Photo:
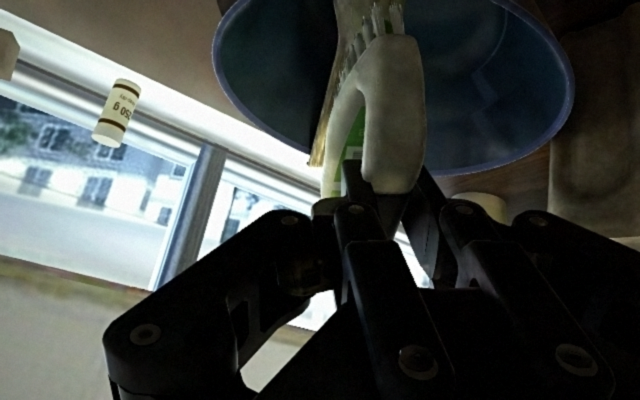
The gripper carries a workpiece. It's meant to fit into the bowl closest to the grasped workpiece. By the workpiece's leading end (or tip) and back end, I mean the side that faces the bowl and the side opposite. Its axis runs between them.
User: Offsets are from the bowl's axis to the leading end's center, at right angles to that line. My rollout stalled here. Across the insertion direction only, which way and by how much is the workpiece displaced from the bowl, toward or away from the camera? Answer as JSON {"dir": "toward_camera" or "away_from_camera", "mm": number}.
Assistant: {"dir": "toward_camera", "mm": 34.0}

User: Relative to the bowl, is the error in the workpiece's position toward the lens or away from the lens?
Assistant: Toward the lens

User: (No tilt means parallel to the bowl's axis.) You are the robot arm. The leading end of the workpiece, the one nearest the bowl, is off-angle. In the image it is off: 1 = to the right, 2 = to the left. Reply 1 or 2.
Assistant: 2

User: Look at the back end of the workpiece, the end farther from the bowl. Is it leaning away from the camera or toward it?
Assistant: Toward it

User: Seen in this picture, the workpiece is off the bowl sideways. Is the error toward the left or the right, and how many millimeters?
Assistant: Toward the left, 5.5 mm

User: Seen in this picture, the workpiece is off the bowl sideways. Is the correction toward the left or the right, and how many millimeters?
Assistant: Toward the right, 5.5 mm

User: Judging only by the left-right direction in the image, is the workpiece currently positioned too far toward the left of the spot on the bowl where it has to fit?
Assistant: Yes
